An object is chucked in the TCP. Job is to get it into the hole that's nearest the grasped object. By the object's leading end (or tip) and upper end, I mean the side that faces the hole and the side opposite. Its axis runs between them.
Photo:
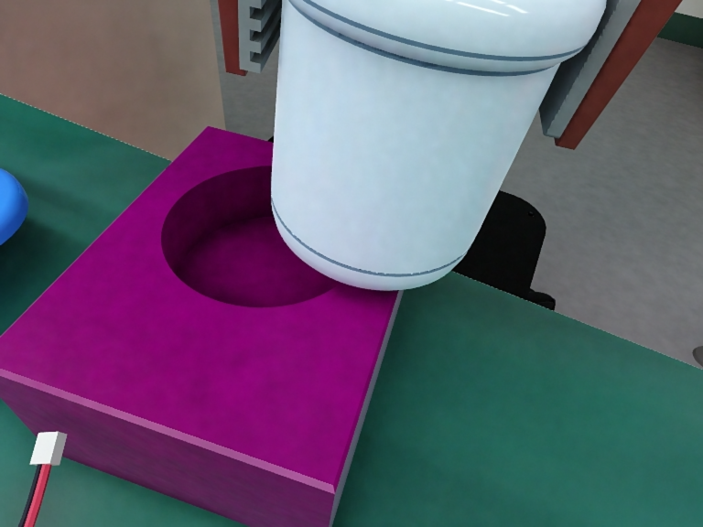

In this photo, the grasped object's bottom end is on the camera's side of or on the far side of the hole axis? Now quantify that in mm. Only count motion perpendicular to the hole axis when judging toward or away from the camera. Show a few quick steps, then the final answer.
Leading end at (370, 221), hole at (267, 226)
Gap along the axis ≈ 4.1 mm
Pushed straight in, it lands at (368, 233)
Its miss has a component of 0.9 px towards the camera
Scale that way ≈ 2.64 px/mm
Offset = 0.9 / 2.64 = 0.3 mm
Answer: 0.3 mm to the camera's side

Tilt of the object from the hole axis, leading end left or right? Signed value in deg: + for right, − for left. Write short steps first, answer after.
Leading end at (370, 221)
50 mm back along its center line: (423, 19)
If it were straight, that would be at (402, 17)
The difference has a component of 21.5 px right
At about 5.45 px/mm, that's 21.5 / 5.45 = 3.9 mm
Its upper end leans asin(3.9 / 50) = 4° that way, so its leading end points left
Answer: -4

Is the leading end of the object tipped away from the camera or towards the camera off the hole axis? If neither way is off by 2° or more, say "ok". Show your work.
If it were straight, the object would be seen about 48° from end-on
It's seen about 49° from end-on
Its upper end leans 49 - 48 = 1° away from the camera, so its leading end points towards the camera
Answer: ok

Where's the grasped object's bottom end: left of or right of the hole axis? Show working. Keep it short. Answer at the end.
Leading end at (370, 221), hole at (267, 226)
Gap along the axis ≈ 4.1 mm
Pushed straight in, it lands at (368, 233)
Its miss has a component of 100.6 px right
Scale that way ≈ 3.85 px/mm
Offset = 100.6 / 3.85 = 26.1 mm
Answer: right
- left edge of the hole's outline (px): (163, 220)
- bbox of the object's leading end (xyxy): [276, 164, 460, 294]
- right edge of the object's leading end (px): (460, 232)
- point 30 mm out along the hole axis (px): (262, 123)
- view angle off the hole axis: 47°
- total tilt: 5°
